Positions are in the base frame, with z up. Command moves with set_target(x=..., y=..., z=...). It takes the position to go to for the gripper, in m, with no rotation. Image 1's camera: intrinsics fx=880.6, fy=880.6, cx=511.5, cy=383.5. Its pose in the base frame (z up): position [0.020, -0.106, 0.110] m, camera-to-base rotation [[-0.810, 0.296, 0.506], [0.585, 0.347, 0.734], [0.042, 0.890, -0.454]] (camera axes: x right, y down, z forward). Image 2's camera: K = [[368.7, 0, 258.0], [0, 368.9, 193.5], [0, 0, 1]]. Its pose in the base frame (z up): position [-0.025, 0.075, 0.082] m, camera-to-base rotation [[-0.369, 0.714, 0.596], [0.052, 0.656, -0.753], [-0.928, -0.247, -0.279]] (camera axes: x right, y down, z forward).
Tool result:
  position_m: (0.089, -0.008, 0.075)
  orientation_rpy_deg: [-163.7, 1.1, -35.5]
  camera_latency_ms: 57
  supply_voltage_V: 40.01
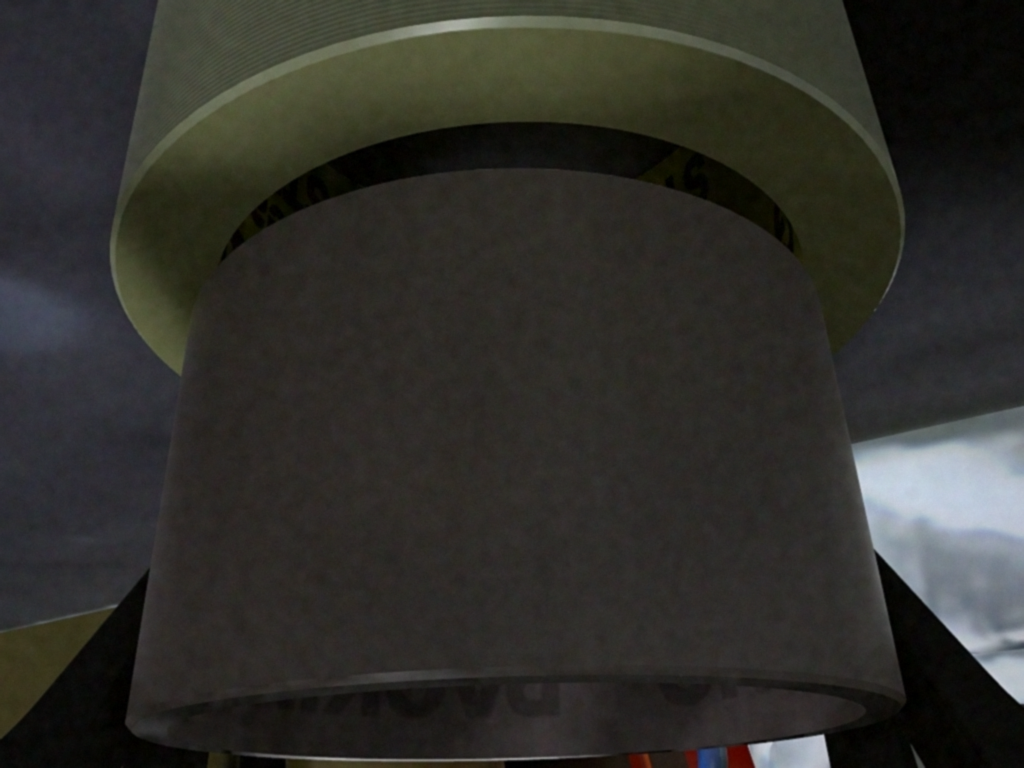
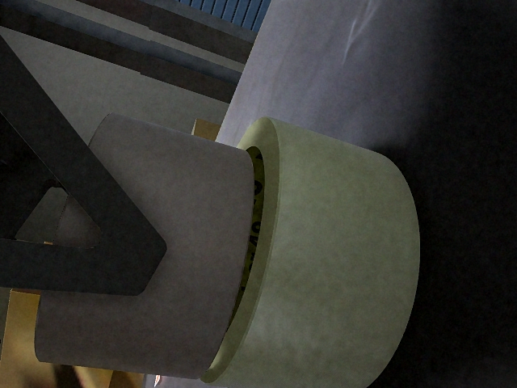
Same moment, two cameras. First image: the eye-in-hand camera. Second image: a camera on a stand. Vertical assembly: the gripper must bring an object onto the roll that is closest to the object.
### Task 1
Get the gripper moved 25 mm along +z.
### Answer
set_target(x=0.089, y=-0.008, z=0.100)
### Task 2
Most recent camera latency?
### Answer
57 ms
